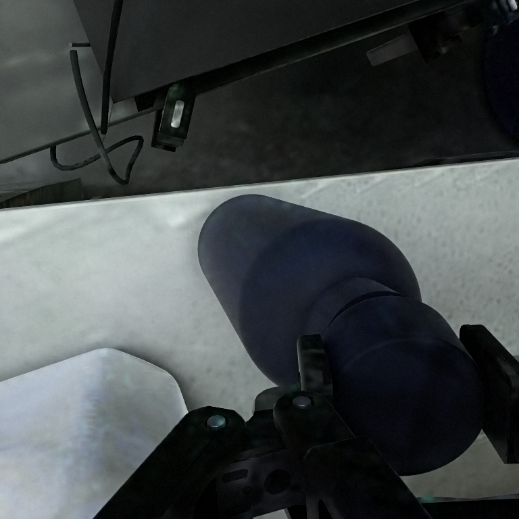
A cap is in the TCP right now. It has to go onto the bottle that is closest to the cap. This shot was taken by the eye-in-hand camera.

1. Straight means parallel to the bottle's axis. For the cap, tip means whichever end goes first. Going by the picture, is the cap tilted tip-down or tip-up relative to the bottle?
tip-up

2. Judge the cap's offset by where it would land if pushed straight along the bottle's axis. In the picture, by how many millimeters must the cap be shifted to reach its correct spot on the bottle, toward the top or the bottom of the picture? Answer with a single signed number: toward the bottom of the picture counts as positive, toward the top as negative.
-1.7 mm

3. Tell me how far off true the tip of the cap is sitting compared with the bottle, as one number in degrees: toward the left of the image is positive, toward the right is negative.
-12°
